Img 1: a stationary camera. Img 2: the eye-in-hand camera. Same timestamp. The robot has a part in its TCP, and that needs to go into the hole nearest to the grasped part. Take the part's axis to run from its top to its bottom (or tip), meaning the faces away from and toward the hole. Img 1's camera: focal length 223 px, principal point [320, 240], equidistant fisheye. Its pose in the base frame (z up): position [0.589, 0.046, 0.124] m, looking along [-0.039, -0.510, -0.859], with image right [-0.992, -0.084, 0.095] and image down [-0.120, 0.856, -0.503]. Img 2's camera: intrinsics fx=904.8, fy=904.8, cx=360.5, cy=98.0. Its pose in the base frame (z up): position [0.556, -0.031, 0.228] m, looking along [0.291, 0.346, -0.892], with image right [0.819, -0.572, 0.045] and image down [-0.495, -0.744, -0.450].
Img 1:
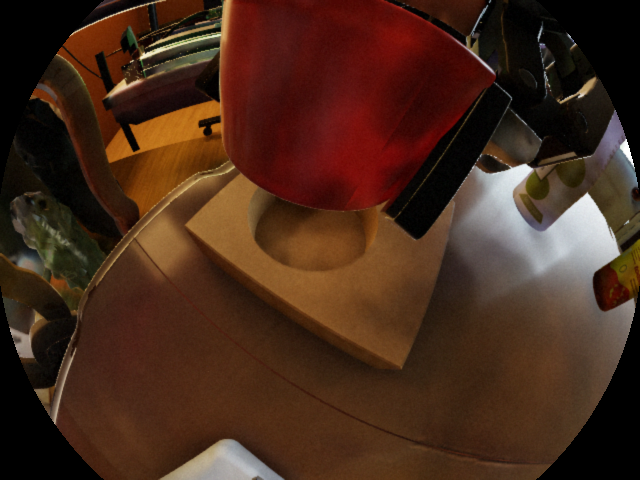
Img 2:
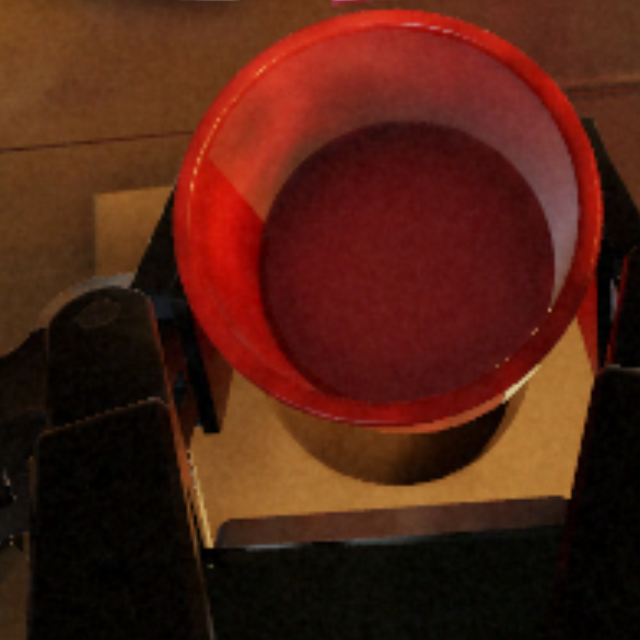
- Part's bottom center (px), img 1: [319, 134]
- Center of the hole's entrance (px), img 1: [314, 209]
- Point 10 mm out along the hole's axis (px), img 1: [316, 191]
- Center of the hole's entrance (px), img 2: [394, 336]
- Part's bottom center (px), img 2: [404, 263]
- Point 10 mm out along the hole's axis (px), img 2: [399, 324]
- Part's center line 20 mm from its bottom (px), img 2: [392, 231]
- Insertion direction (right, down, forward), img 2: [-0.04, 0.45, 0.89]
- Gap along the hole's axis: 36.3 mm
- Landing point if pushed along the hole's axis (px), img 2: [387, 318]
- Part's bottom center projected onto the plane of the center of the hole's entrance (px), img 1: [310, 215]
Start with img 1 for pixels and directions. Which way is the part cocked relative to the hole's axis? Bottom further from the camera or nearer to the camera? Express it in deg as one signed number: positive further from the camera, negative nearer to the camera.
+3
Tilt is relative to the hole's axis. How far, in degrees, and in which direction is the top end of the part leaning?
10° to the right
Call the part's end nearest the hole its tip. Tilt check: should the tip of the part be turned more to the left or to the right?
right
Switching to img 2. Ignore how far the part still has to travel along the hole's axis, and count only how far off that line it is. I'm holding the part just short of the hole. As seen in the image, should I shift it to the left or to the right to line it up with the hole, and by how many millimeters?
To the right, 1.3 mm
